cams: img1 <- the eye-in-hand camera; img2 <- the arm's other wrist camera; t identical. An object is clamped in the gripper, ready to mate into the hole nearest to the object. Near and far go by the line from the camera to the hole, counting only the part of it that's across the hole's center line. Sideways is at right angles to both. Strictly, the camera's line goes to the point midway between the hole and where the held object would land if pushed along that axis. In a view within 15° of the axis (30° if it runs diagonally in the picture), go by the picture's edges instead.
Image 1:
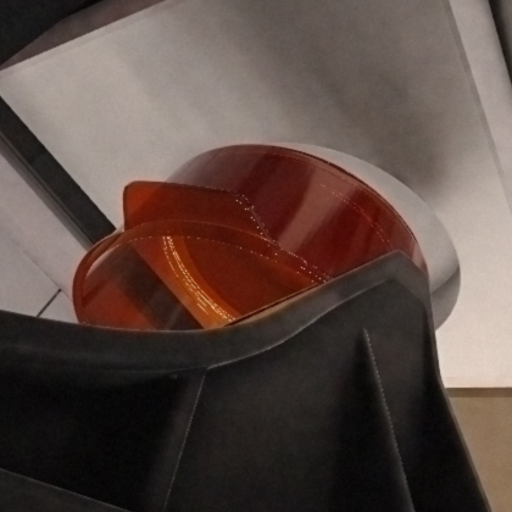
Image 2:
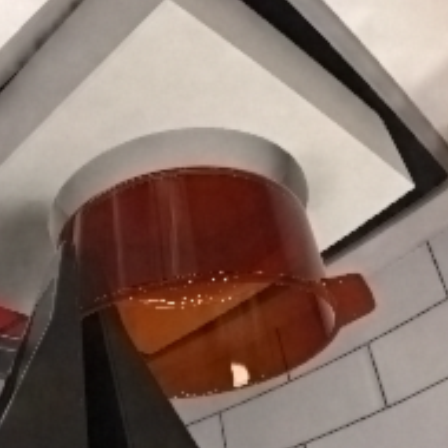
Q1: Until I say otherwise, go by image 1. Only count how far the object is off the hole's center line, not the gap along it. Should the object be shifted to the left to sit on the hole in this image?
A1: No

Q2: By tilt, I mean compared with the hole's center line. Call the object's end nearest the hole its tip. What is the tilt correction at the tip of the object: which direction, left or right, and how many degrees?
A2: Left, 2°

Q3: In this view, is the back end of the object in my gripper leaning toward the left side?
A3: Yes

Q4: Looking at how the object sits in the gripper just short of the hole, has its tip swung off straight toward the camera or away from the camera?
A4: Its tip has swung 2° away from the camera.

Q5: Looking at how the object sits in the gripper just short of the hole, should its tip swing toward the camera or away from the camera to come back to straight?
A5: Its tip should swing 2° toward the camera.

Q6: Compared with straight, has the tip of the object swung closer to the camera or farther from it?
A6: farther
